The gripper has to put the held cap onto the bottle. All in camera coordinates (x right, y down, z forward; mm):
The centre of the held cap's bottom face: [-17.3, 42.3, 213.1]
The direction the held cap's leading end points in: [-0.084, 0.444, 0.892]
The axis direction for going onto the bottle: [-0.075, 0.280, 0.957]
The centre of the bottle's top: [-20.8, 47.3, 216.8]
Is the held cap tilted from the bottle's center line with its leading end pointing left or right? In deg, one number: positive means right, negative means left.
-1
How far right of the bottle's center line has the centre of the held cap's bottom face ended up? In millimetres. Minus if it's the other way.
3.1
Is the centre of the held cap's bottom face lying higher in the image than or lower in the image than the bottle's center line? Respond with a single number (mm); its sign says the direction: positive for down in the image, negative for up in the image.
-3.8
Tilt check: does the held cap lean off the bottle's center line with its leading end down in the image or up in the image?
down
